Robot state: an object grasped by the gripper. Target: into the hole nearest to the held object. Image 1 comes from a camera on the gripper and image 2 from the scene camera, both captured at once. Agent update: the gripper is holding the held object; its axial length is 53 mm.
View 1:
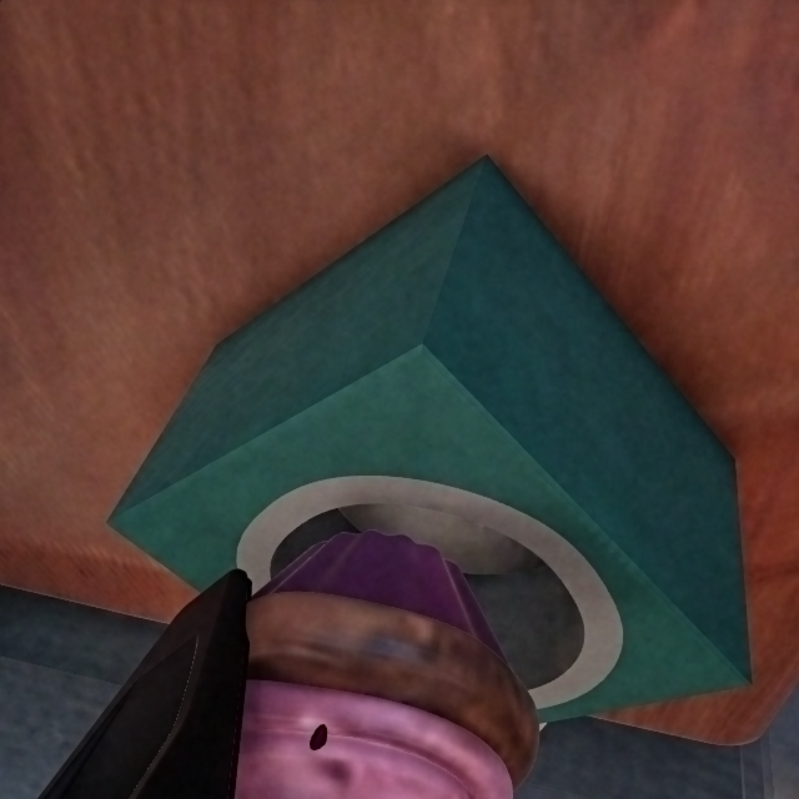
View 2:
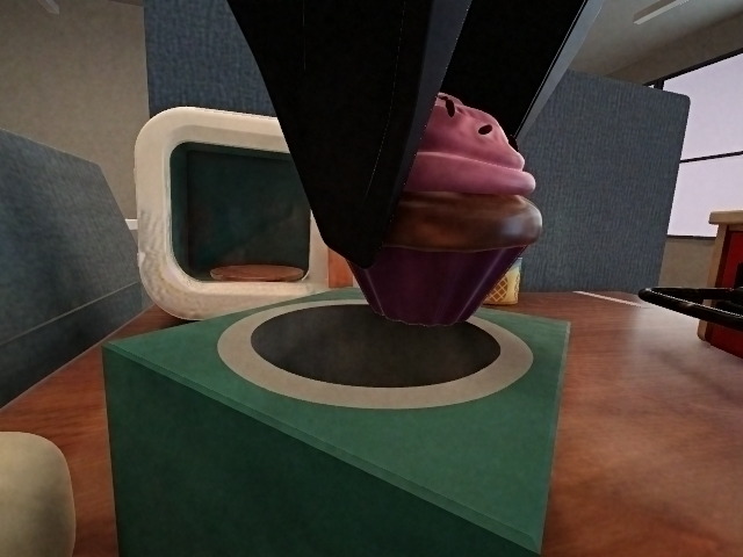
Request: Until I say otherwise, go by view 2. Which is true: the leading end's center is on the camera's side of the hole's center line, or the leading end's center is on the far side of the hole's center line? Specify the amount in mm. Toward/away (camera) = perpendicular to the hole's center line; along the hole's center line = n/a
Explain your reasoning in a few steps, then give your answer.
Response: View 2: leading end at [420, 309], hole at [375, 332]
View 1: leading end at [386, 575], hole at [423, 610]
Let g be the gap along the axis, d the offset away from view 2's camera, and s the offset to the right in view 2
s ≈ 10.9 mm
In view 2 it looks 6.5 mm out along the axis: 0.95 g + 0.31 d - 0.02 s = 6.5
In view 1 it looks -7.3 mm across the axis (right is positive): -0.97 d + 0.26 s = -7.3
Solving: g = 3.7 mm, d = 10.4 mm
So: 10.4 mm to the far side
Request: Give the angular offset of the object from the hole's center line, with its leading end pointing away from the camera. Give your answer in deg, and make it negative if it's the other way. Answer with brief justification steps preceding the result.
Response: If it were straight, the object would be seen about 76° from end-on
It's seen about 72° from end-on
Its back end leans 76 - 72 = 4° towards the camera, so its leading end points away from the camera
So: 4
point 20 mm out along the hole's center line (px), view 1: [397, 715]
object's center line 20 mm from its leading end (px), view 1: [363, 688]
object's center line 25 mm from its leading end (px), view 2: [427, 215]
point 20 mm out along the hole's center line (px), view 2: [379, 250]
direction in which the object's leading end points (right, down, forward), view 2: [-0.05, 0.97, 0.24]
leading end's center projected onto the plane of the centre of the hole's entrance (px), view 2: [419, 323]
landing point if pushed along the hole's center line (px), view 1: [391, 558]
